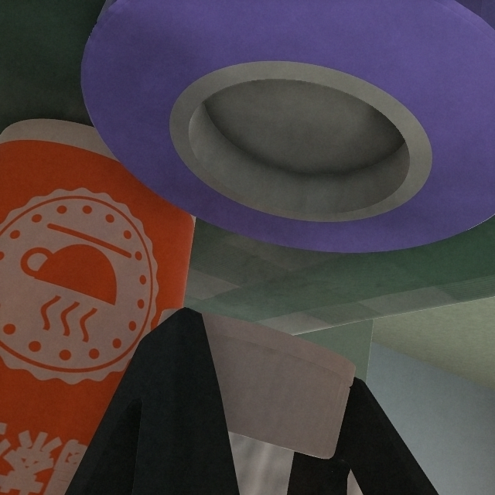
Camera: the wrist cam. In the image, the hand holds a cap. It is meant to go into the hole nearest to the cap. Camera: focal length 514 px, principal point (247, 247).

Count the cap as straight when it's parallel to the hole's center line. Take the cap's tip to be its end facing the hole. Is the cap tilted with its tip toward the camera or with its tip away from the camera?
It's tilted 5.0° with its tip toward the camera.
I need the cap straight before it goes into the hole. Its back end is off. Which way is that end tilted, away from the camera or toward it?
Away from the camera.
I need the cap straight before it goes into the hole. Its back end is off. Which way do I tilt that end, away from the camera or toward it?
Toward the camera.
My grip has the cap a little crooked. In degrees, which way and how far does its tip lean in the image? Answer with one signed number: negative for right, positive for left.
-3.5°
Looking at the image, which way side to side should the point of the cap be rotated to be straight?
Left
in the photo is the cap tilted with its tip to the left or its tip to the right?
right
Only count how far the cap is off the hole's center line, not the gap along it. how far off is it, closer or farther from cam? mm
farther, 20.8 mm
